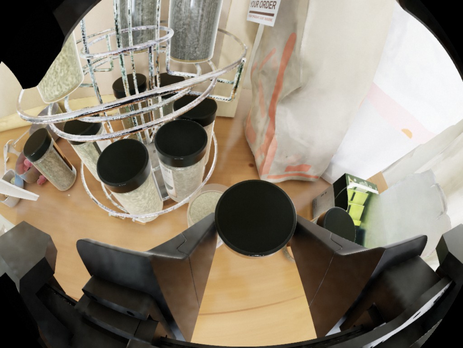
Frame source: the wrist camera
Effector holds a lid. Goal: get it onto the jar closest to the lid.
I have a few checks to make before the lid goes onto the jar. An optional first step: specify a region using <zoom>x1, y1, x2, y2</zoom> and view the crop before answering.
<zoom>190, 140, 340, 290</zoom>
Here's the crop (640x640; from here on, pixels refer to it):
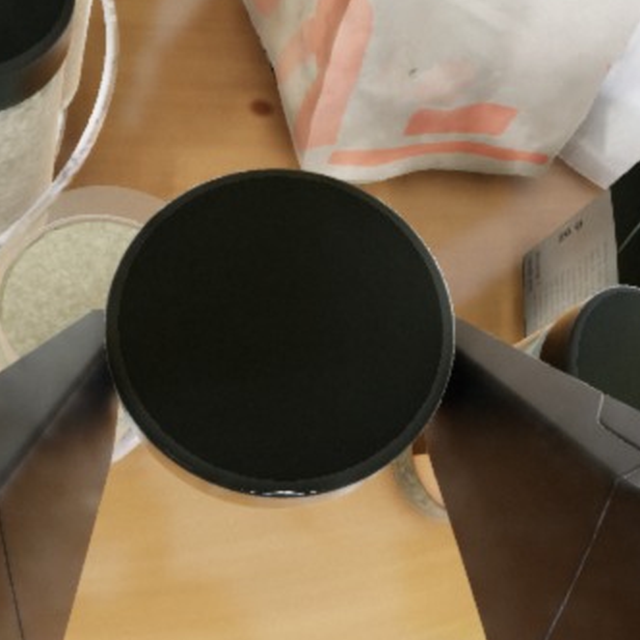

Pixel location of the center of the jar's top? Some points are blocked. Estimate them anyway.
[102, 312]

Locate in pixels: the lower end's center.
[274, 349]

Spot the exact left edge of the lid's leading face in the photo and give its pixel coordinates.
[112, 352]

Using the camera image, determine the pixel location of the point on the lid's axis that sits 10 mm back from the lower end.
[282, 323]

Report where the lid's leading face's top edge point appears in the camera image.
[266, 208]

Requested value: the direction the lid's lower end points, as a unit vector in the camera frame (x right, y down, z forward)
[0.02, 0.56, 0.83]

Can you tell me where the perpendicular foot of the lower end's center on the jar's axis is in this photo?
[132, 225]

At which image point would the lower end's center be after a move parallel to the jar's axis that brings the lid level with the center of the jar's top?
[208, 406]

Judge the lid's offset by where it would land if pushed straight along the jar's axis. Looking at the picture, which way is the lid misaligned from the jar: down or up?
Down

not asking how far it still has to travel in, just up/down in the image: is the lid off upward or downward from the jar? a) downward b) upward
a

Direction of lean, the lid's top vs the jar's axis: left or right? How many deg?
Left, 13°

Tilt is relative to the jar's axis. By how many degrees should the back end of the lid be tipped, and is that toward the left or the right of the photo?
13°, toward the right.

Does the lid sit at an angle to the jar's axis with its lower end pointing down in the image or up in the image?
Down

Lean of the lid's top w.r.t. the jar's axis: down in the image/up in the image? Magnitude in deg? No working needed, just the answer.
Up, 3°
